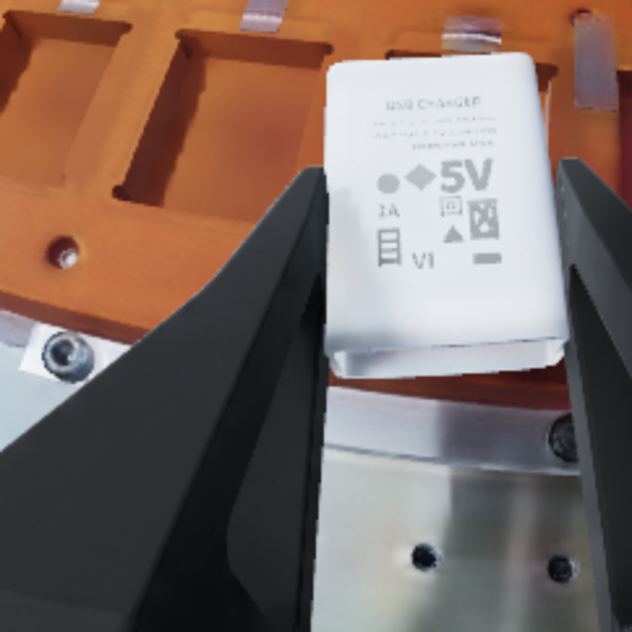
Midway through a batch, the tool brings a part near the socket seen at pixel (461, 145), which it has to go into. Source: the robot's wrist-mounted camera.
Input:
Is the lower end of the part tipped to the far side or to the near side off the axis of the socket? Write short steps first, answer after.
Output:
If it were straight, the part would be seen about 26° from end-on
It's seen about 19° from end-on
Its tail end leans 26 - 19 = 7° to the near side, so its lower end points to the far side
So: Far side
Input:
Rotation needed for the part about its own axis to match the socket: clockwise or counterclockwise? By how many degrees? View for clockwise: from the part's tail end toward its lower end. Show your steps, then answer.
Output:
Across its lower end, its midline runs from [340, 245] to [535, 234]
Matched to the socket, that would run from [342, 229] to [535, 251]
So it's rolled about 10° counterclockwise
So: Clockwise, 10°
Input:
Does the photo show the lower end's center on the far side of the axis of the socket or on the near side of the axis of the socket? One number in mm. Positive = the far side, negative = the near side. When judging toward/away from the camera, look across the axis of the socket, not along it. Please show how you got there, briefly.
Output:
Lower end at [438, 241], socket at [461, 145]
Gap along the axis ≈ 15.0 mm
Pushed straight in, it lands at [437, 276]
Its miss has a component of 132.0 px to the near side
Scale that way ≈ 4.52 px/mm
Offset = 132.0 / 4.52 = 29.2 mm
So: -29.2
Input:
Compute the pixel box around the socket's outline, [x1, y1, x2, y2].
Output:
[347, 47, 558, 259]
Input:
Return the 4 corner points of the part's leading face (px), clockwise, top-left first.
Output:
[340, 125], [521, 116], [550, 366], [342, 378]
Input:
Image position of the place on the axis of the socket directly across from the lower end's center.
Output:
[463, 102]
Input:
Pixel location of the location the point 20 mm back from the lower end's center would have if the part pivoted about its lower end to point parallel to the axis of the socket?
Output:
[440, 181]
